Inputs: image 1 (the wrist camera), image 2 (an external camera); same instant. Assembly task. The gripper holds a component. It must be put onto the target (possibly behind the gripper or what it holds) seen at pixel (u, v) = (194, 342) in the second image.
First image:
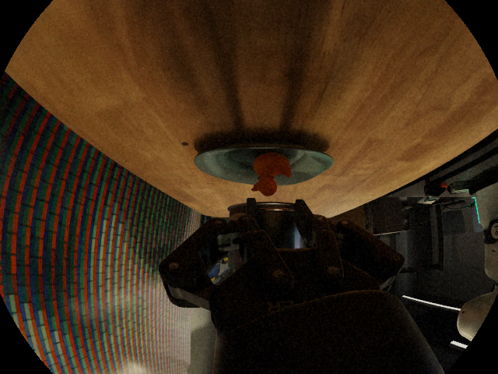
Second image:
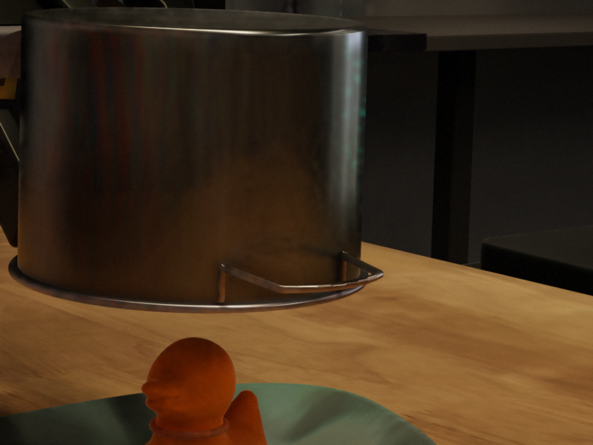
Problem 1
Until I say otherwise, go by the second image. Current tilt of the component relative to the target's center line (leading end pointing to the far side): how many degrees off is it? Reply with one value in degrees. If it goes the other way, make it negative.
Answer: 0
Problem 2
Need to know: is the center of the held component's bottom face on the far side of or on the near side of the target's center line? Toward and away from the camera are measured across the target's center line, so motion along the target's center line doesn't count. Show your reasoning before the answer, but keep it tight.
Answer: The second image: leading end at [189, 273], target at [194, 342]
The first image: leading end at [267, 209], target at [267, 195]
Let g be the gap along the axis, d the offset away from the second image's camera, and s the offset to the right in the second image
s ≈ -1.5 mm
In the second image it looks 18.4 mm out along the axis: 0.97 g + 0.23 d = 18.4
In the first image it looks 0.0 mm across the axis (right is positive): 0.62 d + 0.78 s = 0.0
Solving: g = 18.5 mm, d = 1.9 mm
Final answer: Far side
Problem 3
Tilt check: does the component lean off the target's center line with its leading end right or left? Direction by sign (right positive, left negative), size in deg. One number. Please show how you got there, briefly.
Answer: Leading end at [189, 273]
50 mm back along its center line: [194, 87]
If it were straight, that would be at [192, 86]
The difference has a component of 1.9 px right
At about 3.81 px/mm, that's 1.9 / 3.81 = 0.5 mm
Its rear end leans asin(0.5 / 50) = 1° that way, so its leading end points left
Final answer: -1
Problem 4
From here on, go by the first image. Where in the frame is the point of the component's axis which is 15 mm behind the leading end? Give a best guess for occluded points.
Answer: [267, 222]
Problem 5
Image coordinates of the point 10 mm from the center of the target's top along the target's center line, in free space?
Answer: [267, 203]
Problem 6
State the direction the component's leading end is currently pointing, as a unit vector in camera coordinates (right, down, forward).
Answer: [0.02, -0.96, 0.28]
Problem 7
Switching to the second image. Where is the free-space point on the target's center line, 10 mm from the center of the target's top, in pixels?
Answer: [194, 306]
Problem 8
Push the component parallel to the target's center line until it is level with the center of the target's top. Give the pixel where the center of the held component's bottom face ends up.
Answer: [188, 340]
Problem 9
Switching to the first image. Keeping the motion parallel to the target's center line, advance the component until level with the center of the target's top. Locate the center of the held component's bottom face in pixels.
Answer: [267, 194]
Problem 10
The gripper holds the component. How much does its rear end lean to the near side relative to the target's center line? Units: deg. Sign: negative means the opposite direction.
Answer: -1
